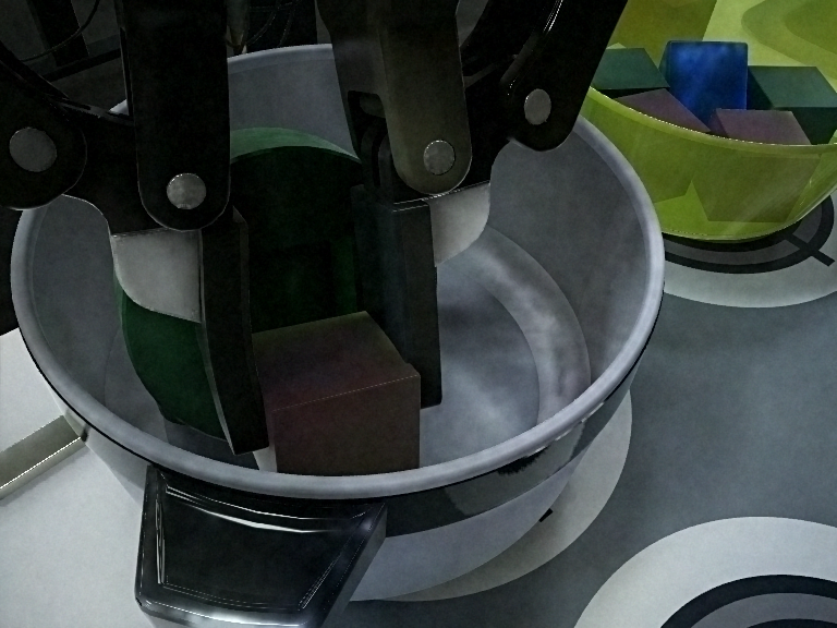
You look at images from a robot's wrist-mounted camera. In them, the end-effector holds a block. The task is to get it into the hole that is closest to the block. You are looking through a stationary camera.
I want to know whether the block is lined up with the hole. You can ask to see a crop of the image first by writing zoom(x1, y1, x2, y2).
zoom(100, 130, 460, 490)
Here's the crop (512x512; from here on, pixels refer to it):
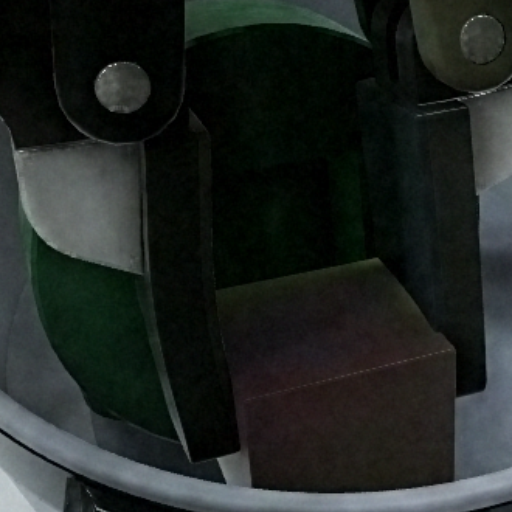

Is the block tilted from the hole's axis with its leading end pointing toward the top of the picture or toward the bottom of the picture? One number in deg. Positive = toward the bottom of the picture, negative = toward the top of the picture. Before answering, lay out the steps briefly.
Leading end at (295, 354)
20 mm back along its center line: (343, 438)
If it were straight, that would be at (344, 429)
The difference has a component of 8.3 px toward the bottom of the picture
At about 6.93 px/mm, that's 8.3 / 6.93 = 1.2 mm
Its rear end leans asin(1.2 / 20) = 3° that way, so its leading end points toward the top of the picture
Answer: -3

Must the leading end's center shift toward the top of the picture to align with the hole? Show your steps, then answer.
Leading end at (295, 354), hole at (277, 254)
Gap along the axis ≈ 8.0 mm
Pushed straight in, it lands at (279, 329)
Its miss has a component of 74.7 px toward the bottom of the picture
Scale that way ≈ 6.37 px/mm
Offset = 74.7 / 6.37 = 11.7 mm
Answer: yes

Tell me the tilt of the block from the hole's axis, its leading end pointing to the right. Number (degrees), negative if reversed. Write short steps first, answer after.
Leading end at (295, 354)
20 mm back along its center line: (343, 438)
If it were straight, that would be at (344, 429)
The difference has a component of 1.1 px to the left
At about 8.07 px/mm, that's 1.1 / 8.07 = 0.1 mm
Its rear end leans asin(0.1 / 20) = 0° that way
Answer: 0

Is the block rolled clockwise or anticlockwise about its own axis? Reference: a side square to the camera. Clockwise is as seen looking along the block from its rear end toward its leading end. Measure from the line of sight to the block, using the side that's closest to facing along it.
clockwise

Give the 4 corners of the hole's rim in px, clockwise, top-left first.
(168, 185), (357, 149), (370, 314), (198, 357)

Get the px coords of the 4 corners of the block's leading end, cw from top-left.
(193, 293), (379, 256), (383, 407), (213, 451)

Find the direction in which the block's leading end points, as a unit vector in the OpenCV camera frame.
[-0.42, -0.43, 0.80]
